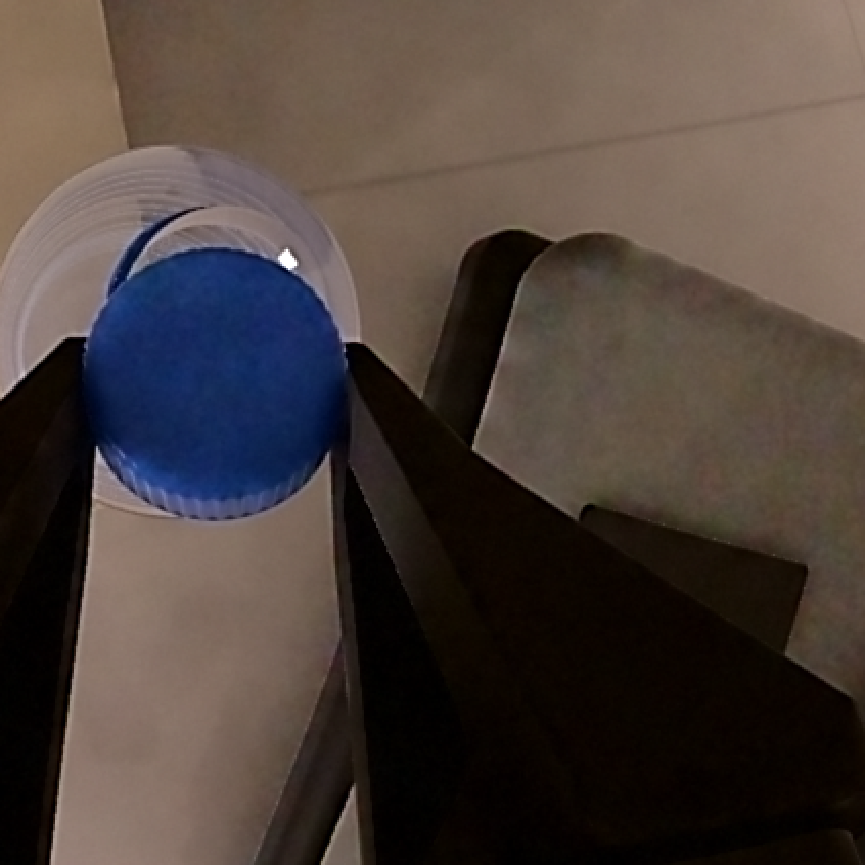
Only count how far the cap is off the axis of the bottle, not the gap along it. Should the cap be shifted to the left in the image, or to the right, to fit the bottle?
It should be shifted to the right.
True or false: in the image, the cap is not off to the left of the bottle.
False
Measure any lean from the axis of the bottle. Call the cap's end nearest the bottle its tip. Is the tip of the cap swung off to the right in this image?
Yes.
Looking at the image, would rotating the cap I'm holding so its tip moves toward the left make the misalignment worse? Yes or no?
No
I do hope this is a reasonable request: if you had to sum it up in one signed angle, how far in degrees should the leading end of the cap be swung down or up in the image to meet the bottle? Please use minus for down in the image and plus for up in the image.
+16°
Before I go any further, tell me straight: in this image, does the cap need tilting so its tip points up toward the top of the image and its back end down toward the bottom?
Yes
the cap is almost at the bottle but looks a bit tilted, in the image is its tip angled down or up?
its tip is angled down.
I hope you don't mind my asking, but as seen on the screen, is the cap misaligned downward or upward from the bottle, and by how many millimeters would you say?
Downward, 11 mm
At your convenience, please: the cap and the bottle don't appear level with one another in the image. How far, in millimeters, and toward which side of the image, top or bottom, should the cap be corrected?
Toward the top, 11 mm
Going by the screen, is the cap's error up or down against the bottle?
The error is down on the screen.
